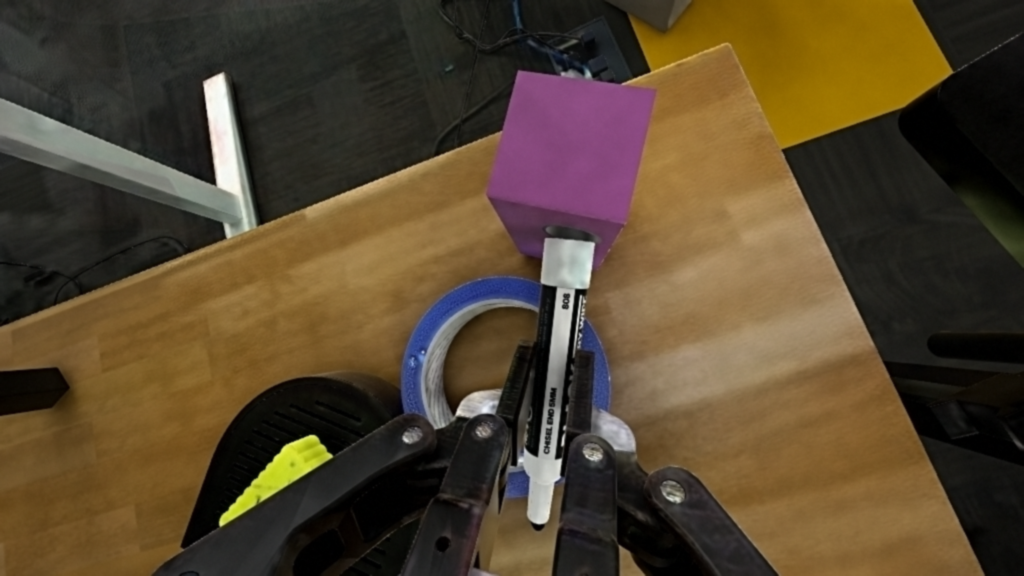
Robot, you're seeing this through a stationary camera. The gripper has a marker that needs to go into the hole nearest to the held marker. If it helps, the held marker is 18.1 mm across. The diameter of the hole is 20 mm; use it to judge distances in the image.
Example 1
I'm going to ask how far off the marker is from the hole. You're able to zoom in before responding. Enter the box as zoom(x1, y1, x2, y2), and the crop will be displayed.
zoom(430, 200, 660, 430)
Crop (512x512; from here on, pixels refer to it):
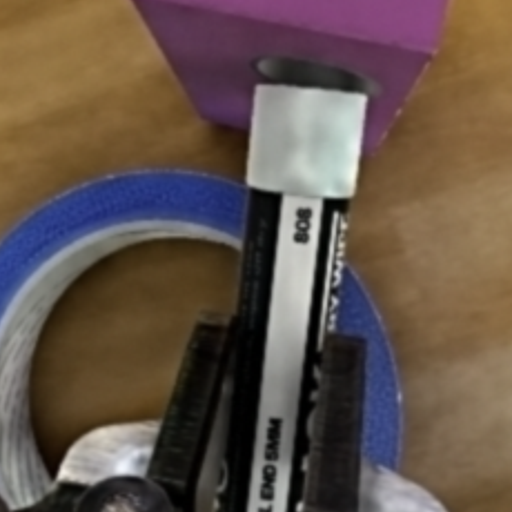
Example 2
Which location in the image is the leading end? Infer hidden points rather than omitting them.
[310, 89]
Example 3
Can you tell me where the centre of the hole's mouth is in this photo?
[315, 78]
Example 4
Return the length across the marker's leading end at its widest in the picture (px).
111 px
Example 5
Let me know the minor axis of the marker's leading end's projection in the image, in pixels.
3 px
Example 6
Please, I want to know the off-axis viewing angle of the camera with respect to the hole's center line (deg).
76 deg
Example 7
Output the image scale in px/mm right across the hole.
6.0
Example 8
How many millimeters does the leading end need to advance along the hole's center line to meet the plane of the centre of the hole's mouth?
2.8 mm
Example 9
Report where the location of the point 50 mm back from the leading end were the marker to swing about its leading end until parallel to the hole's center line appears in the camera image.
[238, 387]
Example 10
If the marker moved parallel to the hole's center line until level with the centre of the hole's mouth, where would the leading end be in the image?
[314, 73]
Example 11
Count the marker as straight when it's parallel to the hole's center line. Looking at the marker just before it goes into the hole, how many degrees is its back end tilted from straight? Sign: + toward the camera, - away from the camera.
-12°
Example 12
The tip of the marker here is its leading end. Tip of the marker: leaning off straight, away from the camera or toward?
Toward
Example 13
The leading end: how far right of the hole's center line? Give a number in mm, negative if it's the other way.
-0.3
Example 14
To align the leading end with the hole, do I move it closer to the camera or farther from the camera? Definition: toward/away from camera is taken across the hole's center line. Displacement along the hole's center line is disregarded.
Farther
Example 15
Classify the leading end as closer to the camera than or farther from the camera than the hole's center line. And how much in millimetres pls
Closer, 3.3 mm
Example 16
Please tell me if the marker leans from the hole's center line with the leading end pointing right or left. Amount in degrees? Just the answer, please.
Left, 7 deg
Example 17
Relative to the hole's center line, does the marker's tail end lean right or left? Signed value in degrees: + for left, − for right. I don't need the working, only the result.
-7
